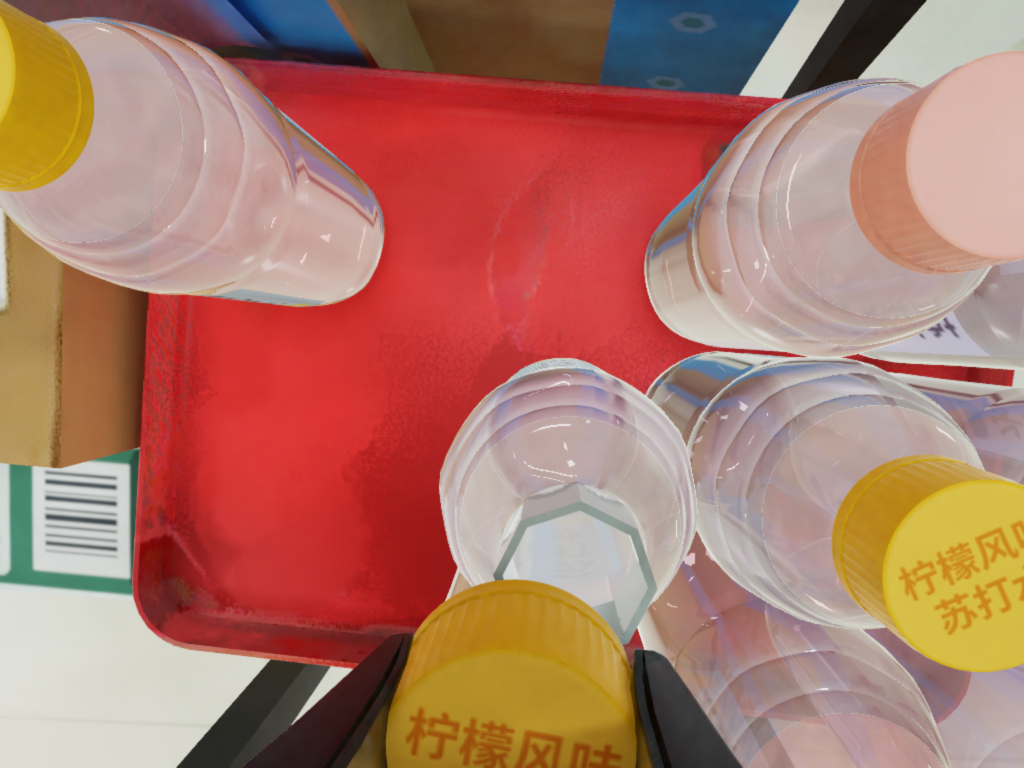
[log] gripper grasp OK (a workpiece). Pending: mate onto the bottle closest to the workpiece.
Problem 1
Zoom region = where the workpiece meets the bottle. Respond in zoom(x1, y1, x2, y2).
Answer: zoom(250, 308, 710, 768)
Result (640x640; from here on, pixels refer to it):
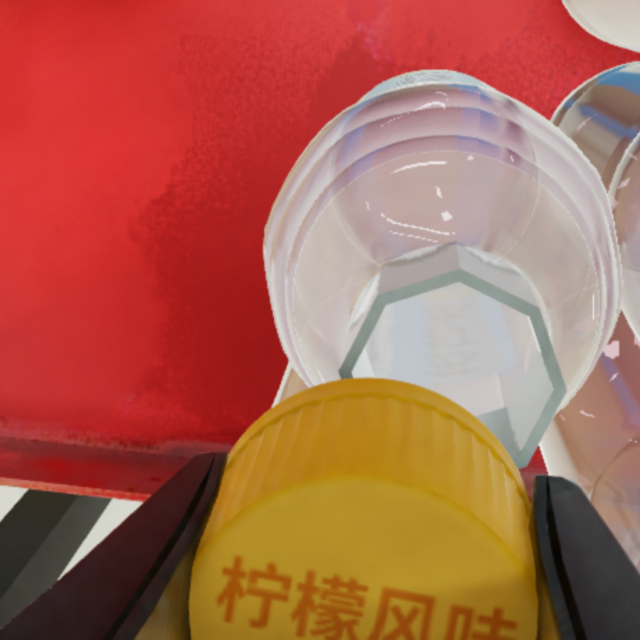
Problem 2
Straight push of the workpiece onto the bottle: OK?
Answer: No. Tilt the workpiece's tail end 2° toward the camera, pivoting on its leading end. Shift the workpiece 8.4 mm right and 8.9 mm toward the camera. Then guide it straight on.
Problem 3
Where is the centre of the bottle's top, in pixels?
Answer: (452, 381)
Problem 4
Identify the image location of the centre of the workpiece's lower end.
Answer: (370, 533)
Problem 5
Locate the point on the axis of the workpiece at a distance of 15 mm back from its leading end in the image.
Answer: (361, 629)
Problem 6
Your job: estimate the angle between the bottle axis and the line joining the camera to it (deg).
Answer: 19°
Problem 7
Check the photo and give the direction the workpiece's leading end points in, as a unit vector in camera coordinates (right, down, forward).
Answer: [0.06, -0.10, 0.99]
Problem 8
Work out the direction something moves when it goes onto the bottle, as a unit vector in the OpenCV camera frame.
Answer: [0.06, -0.07, 1.00]
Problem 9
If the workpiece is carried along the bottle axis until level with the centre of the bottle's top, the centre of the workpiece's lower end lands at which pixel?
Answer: (378, 455)
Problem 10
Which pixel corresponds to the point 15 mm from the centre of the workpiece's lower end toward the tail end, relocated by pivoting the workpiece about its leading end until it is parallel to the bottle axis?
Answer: (360, 623)
